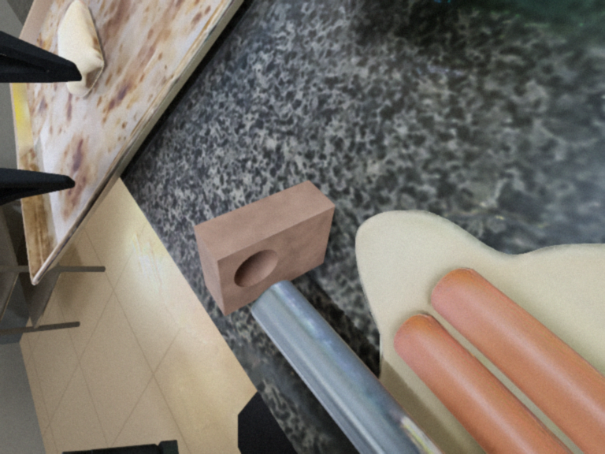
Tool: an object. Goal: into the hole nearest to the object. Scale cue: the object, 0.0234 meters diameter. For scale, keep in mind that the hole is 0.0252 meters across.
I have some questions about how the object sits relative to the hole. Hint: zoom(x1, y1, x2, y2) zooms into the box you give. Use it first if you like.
zoom(150, 174, 430, 454)
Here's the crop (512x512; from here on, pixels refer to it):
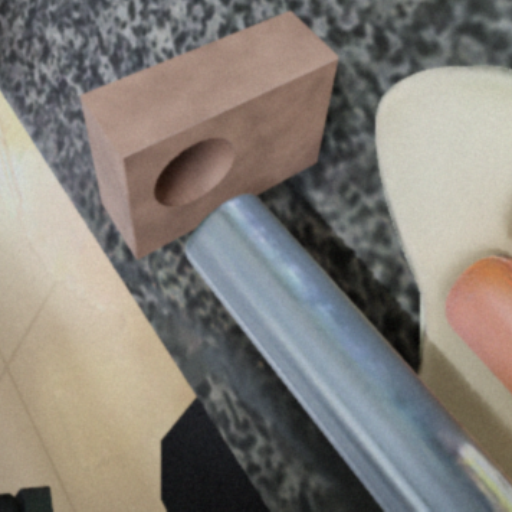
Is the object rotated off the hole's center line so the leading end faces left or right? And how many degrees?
3 deg left
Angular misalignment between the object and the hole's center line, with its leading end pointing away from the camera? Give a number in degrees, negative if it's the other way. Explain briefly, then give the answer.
If it were straight, the object would be seen about 64° from end-on
It's seen about 68° from end-on
Its back end leans 68 - 64 = 4° away from the camera, so its leading end points toward the camera
=> -4
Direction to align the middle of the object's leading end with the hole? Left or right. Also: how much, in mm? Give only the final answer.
2.7 mm right
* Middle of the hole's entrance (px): (195, 172)
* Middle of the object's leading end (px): (221, 225)
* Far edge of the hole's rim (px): (209, 191)
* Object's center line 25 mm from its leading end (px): (284, 300)
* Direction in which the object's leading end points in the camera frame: [-0.64, -0.63, 0.45]
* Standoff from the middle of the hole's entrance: 17.3 mm
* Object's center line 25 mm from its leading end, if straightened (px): (278, 303)
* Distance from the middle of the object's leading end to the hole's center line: 2.7 mm
